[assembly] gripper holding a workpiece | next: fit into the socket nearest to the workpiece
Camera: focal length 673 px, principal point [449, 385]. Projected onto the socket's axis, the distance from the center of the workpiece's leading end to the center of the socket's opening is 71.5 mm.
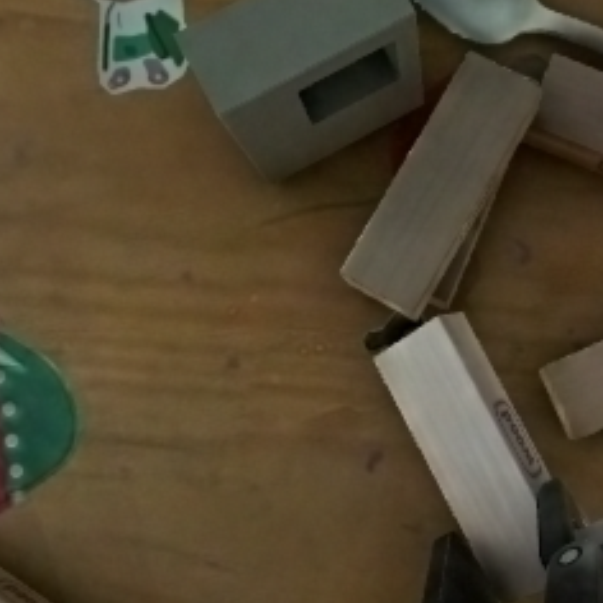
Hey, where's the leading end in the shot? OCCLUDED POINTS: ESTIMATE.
[417, 334]
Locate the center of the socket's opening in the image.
[351, 84]
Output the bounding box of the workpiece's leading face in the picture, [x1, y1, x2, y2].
[371, 310, 463, 358]
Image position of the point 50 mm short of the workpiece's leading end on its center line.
[503, 496]
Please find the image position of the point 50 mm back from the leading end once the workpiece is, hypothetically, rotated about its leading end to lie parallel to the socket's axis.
[505, 495]
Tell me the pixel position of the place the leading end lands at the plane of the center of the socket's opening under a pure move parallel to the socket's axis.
[296, 113]
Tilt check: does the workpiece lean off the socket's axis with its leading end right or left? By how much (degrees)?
Right, 1 degree
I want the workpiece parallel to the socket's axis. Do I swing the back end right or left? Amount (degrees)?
Right, 1 degree
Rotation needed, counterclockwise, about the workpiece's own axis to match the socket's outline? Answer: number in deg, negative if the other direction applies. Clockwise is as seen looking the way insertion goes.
-31
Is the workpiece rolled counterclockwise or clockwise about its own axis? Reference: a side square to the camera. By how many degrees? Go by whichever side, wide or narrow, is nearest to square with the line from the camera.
Counterclockwise, 30 degrees
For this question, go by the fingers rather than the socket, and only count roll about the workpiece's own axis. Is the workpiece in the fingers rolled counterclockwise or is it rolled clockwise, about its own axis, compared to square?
Counterclockwise
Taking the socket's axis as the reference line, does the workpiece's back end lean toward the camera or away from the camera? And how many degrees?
Toward, 1 degree
